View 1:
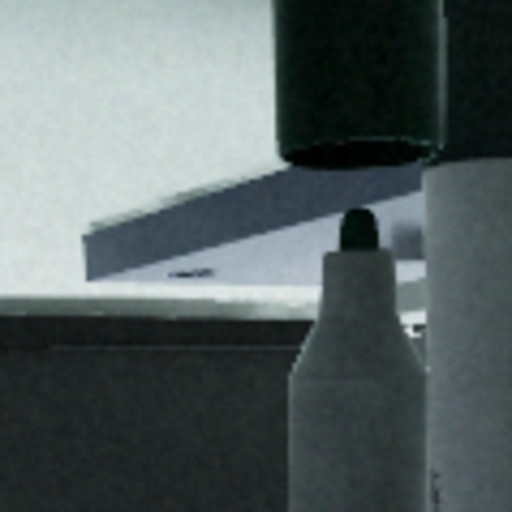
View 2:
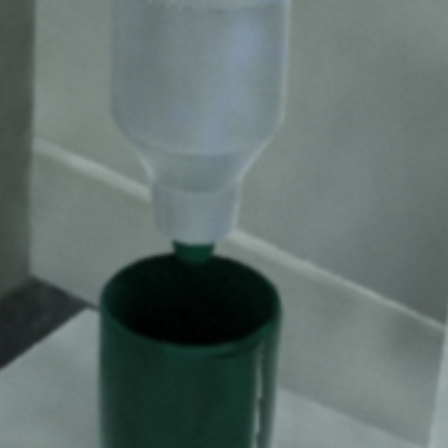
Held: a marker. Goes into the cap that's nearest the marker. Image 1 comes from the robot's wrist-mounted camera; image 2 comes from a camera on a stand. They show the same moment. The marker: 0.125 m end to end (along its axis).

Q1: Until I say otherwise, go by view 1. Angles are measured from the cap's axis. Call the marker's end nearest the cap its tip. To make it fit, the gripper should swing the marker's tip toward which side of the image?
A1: Left

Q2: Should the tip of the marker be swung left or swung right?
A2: It should be swung left.

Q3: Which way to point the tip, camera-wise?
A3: Away from the camera.

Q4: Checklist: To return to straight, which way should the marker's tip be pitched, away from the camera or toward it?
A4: The tip should be pitched 3.0° away from the camera.

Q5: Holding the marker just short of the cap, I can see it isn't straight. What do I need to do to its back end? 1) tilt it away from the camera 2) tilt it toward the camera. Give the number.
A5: 2
